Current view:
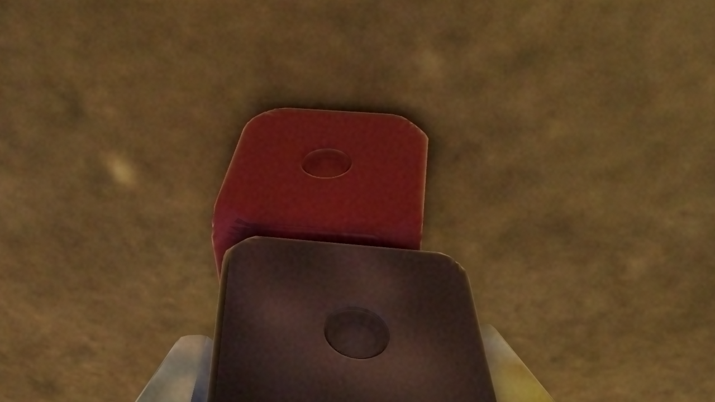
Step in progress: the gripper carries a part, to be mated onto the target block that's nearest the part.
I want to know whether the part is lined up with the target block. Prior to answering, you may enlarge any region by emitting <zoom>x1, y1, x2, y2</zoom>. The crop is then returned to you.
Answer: <zoom>130, 2, 530, 402</zoom>
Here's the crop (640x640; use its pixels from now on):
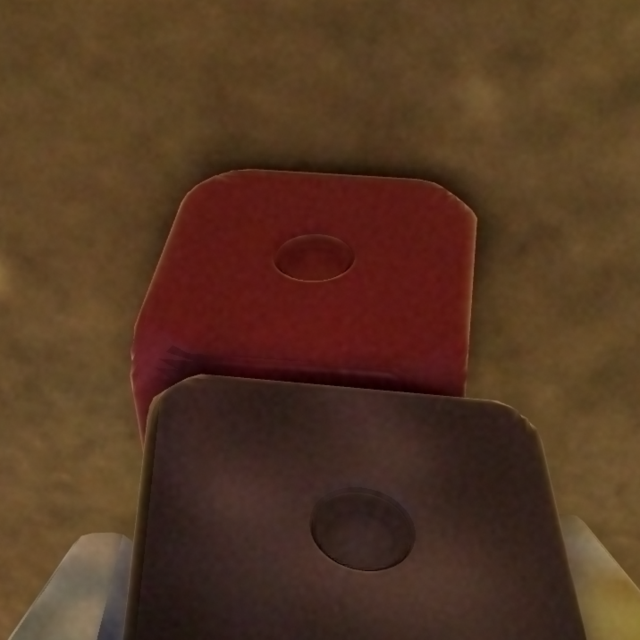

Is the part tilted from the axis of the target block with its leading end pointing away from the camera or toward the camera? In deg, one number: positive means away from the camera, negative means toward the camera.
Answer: +2

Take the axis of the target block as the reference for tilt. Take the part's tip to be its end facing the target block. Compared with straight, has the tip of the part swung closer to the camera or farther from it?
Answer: farther

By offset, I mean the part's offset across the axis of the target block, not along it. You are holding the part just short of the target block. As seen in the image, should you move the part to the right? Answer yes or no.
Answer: No

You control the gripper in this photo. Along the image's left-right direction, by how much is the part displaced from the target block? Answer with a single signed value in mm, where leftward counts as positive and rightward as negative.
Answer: -3.1 mm

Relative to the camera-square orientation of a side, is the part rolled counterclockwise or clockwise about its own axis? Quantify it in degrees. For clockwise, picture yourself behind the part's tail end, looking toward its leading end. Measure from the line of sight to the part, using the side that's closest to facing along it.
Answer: clockwise, 10°

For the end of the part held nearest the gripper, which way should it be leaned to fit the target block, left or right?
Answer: left

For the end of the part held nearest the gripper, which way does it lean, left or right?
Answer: right

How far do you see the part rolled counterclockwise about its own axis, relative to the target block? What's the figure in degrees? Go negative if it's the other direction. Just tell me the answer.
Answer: -10

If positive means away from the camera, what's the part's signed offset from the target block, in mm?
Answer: -0.8 mm
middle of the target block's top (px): (295, 480)
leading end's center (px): (323, 503)
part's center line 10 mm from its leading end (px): (326, 584)
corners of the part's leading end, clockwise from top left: (159, 359), (535, 393), (454, 618), (137, 598)
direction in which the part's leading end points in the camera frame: [-0.05, -0.65, 0.76]
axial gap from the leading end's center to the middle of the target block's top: 3.0 mm
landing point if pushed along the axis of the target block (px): (326, 480)
